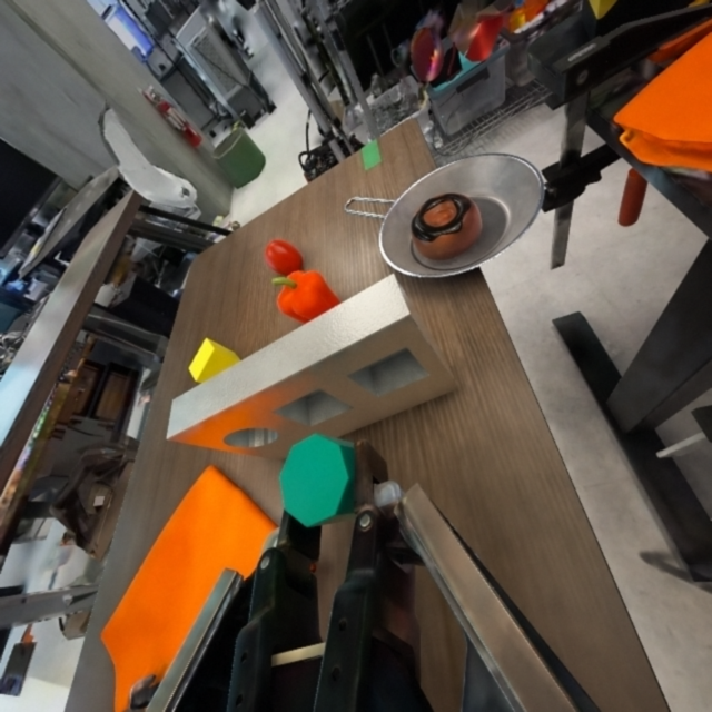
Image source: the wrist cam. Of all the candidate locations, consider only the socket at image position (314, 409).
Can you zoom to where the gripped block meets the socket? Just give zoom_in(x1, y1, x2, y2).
zoom_in(120, 280, 440, 600)
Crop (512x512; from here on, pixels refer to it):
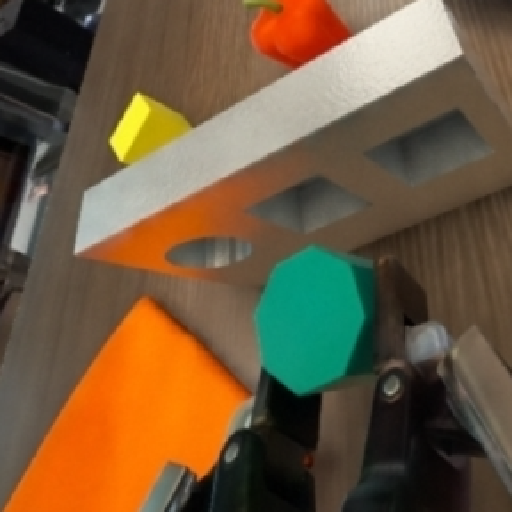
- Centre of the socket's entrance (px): [310, 207]
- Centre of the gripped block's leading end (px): [331, 263]
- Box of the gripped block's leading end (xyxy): [270, 242, 382, 280]
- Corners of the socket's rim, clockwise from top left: [240, 211], [318, 173], [374, 204], [304, 234]
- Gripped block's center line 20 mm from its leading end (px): [346, 323]
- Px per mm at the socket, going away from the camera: 1.0
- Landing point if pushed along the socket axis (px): [319, 183]

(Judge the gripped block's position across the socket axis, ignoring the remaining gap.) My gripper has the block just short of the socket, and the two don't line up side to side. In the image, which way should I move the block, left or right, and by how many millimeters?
Left, 4.6 mm

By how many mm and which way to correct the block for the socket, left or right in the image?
4.6 mm left

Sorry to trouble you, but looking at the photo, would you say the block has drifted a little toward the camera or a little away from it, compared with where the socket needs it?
toward

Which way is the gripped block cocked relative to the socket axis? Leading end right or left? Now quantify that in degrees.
5.6° left
